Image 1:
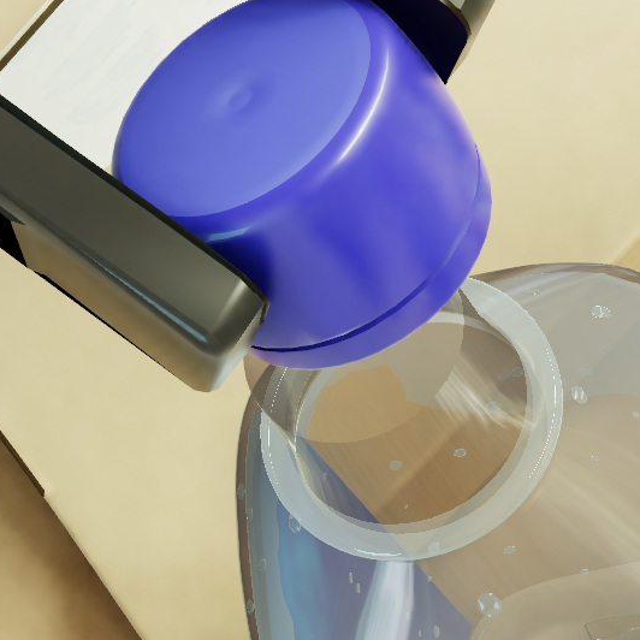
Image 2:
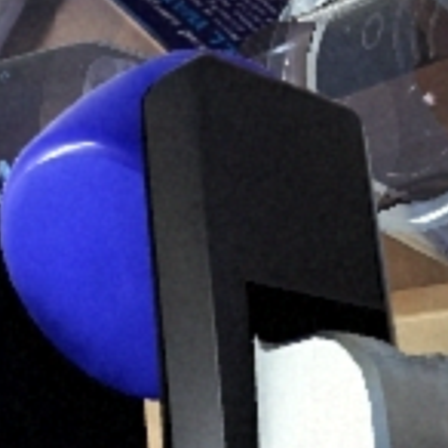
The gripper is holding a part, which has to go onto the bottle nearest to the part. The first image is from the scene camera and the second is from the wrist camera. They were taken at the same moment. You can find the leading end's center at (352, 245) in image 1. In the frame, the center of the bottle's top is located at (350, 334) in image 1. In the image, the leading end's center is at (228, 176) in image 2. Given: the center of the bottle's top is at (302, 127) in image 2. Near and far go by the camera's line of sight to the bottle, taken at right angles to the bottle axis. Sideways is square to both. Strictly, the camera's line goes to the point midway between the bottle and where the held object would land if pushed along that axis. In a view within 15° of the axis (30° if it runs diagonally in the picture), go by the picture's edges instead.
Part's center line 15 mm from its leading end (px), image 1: (277, 148)
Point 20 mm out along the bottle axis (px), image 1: (276, 235)
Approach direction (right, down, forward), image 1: [0.41, 0.45, 0.79]
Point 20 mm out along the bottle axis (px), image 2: (189, 171)
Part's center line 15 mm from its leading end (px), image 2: (151, 243)
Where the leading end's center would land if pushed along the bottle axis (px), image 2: (266, 160)
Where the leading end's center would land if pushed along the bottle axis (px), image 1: (376, 279)
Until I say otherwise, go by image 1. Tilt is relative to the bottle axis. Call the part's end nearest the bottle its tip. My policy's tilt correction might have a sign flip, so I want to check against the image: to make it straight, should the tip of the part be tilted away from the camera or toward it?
The tip should be tilted away from the camera.
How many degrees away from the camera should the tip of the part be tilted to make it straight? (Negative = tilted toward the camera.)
12°
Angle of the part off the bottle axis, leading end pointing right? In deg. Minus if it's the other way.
3
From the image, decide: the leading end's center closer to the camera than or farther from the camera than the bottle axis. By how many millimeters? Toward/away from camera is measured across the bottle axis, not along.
3.5 mm farther
